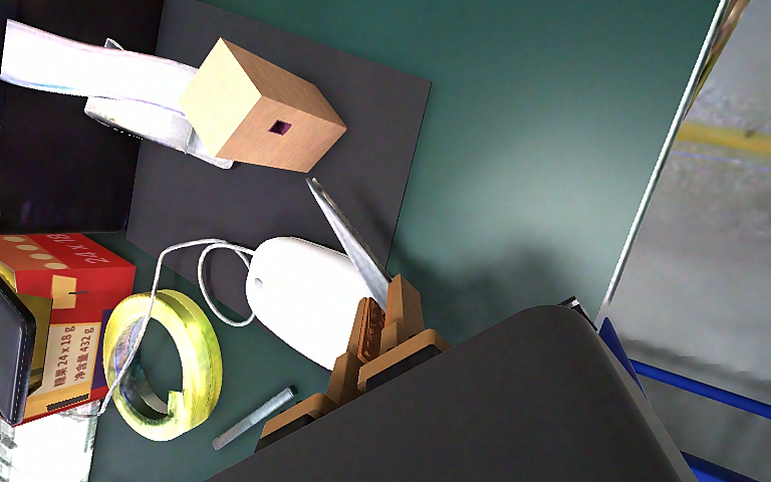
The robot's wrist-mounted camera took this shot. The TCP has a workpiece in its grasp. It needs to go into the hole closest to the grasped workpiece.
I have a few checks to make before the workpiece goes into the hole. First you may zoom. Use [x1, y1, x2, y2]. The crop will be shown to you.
[220, 110, 370, 260]
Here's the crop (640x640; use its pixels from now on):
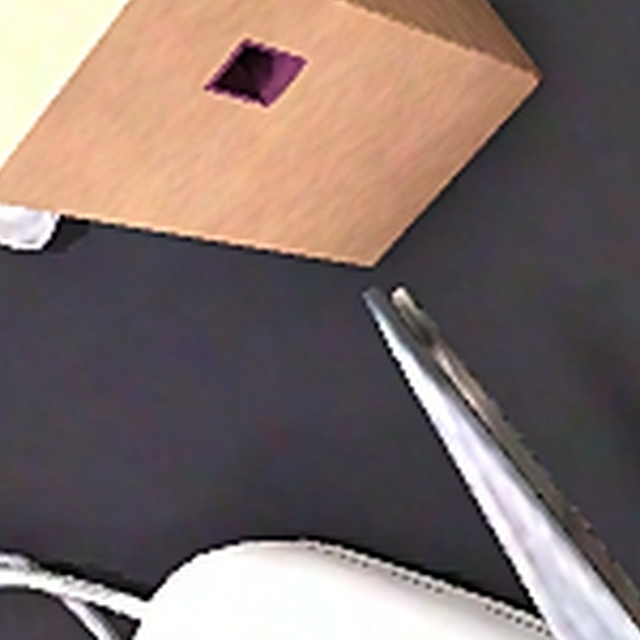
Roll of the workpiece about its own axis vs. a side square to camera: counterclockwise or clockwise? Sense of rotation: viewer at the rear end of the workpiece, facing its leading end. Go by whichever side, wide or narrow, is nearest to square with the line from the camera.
Counterclockwise
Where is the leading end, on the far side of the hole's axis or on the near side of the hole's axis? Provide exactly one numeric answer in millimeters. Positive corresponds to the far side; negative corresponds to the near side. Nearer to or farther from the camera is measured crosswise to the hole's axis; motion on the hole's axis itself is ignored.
-2.8
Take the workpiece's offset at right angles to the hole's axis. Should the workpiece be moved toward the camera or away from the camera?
away from the camera
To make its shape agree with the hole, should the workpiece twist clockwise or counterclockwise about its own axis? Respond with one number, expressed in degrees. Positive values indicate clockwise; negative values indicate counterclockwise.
-2
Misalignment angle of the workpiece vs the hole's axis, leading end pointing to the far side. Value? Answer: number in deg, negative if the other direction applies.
-10
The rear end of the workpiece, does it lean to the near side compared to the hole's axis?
No
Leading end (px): (385, 290)
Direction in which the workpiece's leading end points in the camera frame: [-0.56, -0.83, 0.06]
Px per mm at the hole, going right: 8.8
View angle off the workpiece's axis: 73 degrees
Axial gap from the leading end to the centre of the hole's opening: 32.3 mm
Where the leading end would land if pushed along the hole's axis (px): (233, 72)
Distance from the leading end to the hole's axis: 3.5 mm
